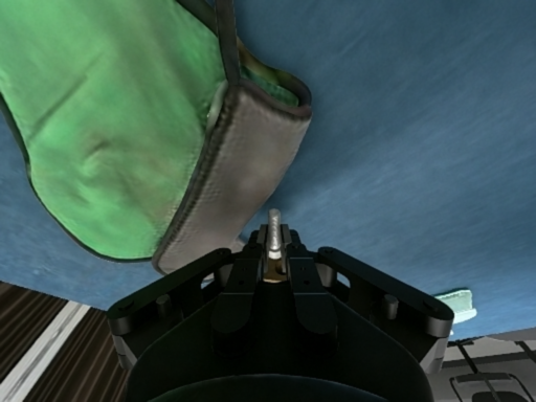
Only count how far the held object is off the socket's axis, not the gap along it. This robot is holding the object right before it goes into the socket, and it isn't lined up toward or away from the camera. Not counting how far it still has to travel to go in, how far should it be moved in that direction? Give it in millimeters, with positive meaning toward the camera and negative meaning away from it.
+3.2 mm
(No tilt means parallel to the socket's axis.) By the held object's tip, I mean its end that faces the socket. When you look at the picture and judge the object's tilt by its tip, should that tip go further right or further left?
The tip should go further right.
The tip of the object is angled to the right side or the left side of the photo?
It is angled to the left side.
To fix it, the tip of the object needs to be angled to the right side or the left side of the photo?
It needs to be angled to the right side.
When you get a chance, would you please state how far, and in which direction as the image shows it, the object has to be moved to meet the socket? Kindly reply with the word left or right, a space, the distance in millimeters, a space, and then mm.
right 4.9 mm
